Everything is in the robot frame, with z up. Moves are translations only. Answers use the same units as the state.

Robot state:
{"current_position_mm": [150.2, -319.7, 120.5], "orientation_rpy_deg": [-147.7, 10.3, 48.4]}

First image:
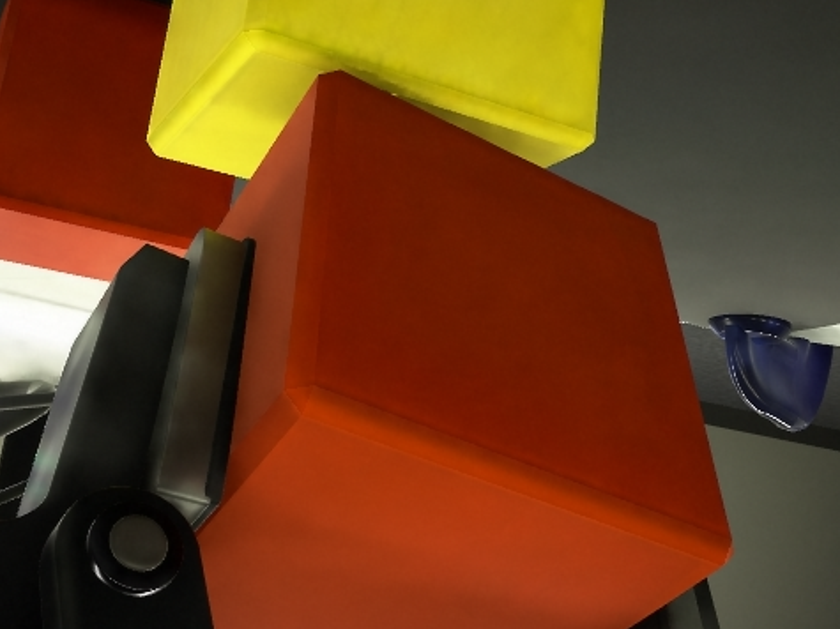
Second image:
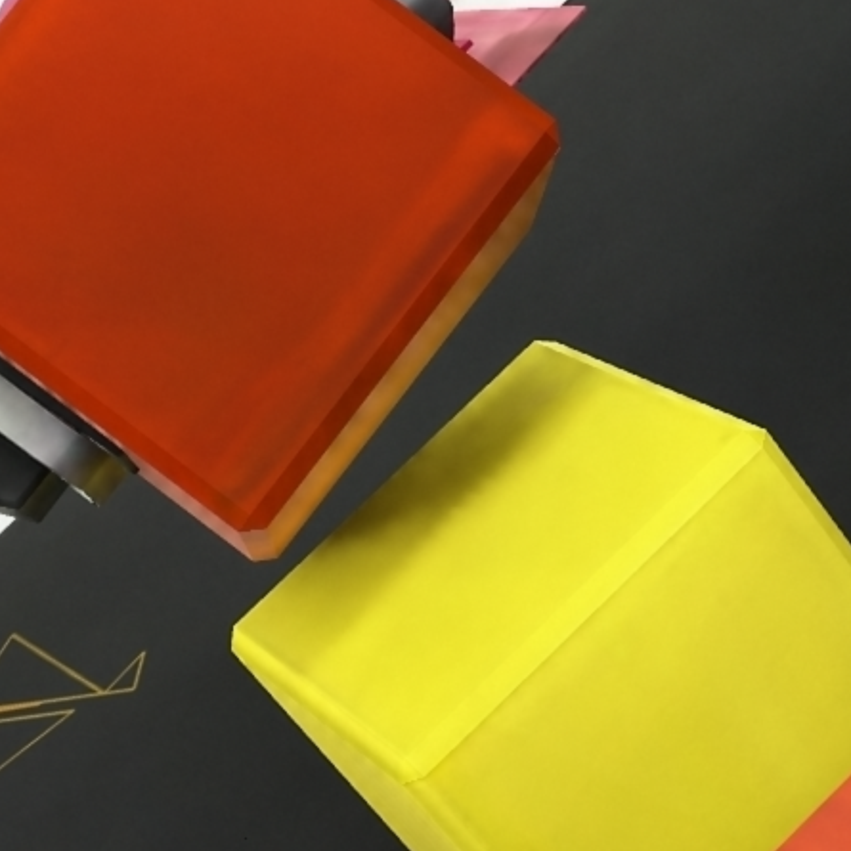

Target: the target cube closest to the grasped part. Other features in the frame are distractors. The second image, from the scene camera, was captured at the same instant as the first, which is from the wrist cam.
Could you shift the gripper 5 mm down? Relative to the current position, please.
[0.0, 0.0, -5.0]
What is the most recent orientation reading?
[-147.7, 10.3, 48.4]
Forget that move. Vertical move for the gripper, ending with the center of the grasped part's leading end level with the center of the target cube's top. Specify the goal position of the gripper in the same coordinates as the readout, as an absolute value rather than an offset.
[150.2, -319.7, 104.5]
